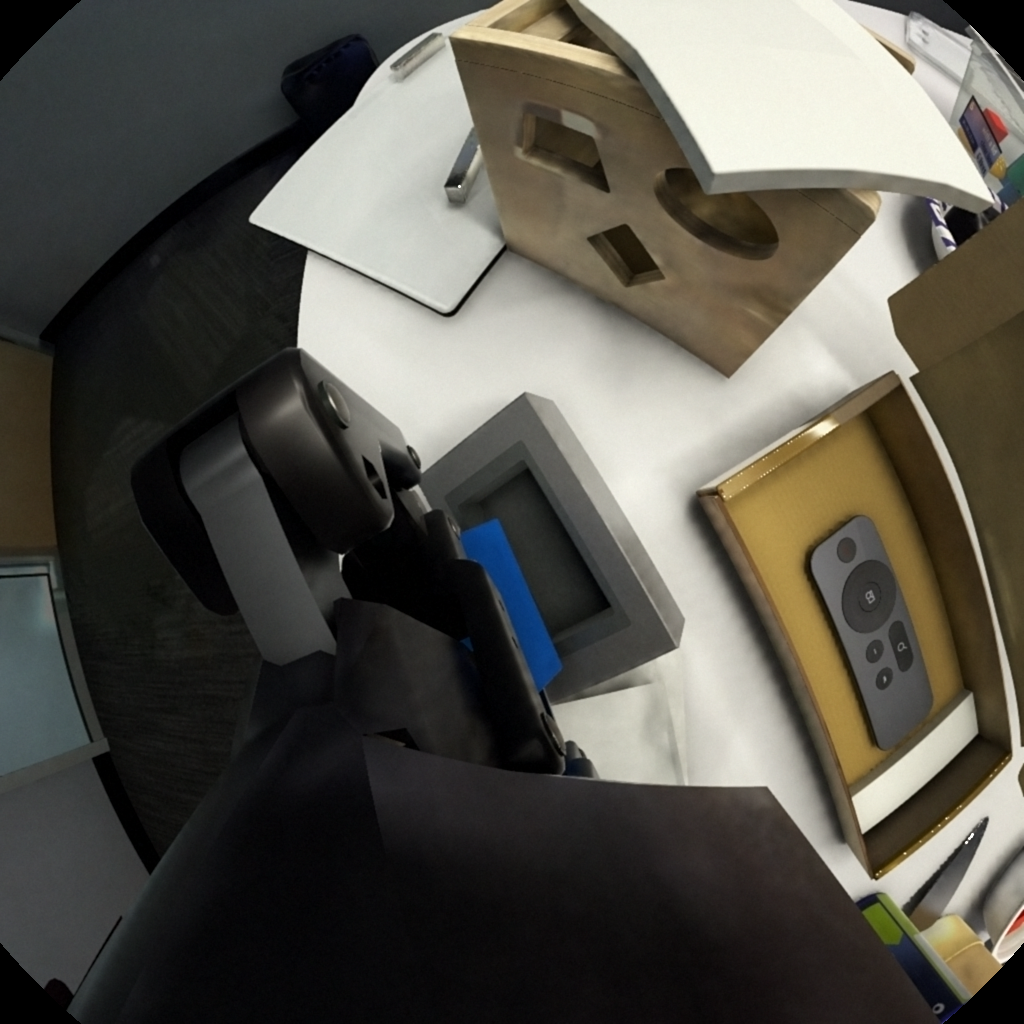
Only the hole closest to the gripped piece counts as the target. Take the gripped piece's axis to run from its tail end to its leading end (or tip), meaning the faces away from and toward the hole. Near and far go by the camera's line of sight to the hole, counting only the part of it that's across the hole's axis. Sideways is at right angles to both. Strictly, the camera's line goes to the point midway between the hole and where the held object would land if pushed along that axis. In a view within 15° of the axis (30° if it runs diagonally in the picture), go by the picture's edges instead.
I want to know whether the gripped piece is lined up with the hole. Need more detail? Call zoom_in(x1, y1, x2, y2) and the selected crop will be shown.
zoom_in(350, 280, 810, 740)
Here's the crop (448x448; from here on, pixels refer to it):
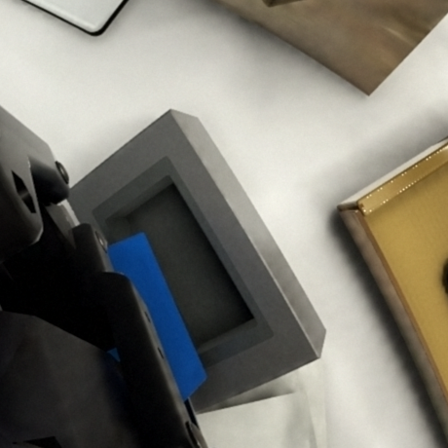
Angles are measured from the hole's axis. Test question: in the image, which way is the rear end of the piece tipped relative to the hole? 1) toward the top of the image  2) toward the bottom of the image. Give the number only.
2
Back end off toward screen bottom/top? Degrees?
Toward screen bottom, 1.6°
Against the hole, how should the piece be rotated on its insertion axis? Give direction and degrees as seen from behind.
Anticlockwise 9.9°
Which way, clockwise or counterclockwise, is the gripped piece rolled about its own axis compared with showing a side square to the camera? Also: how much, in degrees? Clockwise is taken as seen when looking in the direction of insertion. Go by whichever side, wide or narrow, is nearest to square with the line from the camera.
14.9° clockwise
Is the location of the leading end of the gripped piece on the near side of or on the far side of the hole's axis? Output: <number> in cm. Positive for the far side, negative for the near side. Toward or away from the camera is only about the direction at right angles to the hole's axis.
+1.78
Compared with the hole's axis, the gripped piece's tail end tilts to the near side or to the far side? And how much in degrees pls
10.6° to the far side
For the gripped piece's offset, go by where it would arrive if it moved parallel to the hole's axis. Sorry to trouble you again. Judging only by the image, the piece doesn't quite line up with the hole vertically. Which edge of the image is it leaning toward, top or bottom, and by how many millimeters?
Bottom, 8.3 mm
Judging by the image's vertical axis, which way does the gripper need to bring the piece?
Up
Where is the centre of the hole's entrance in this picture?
(177, 270)
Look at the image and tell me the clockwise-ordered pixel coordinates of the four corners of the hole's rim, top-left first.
(104, 220), (168, 173), (258, 324), (185, 360)
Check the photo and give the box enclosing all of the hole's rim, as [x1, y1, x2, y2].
[104, 173, 258, 360]
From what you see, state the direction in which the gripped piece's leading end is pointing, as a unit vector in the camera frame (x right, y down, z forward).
[0.53, -0.23, 0.81]
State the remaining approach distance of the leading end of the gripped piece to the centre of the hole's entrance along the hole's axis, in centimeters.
0.49 cm
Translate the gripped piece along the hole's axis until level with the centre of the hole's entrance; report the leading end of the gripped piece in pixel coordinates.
(153, 310)
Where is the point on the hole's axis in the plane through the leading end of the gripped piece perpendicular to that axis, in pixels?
(172, 273)
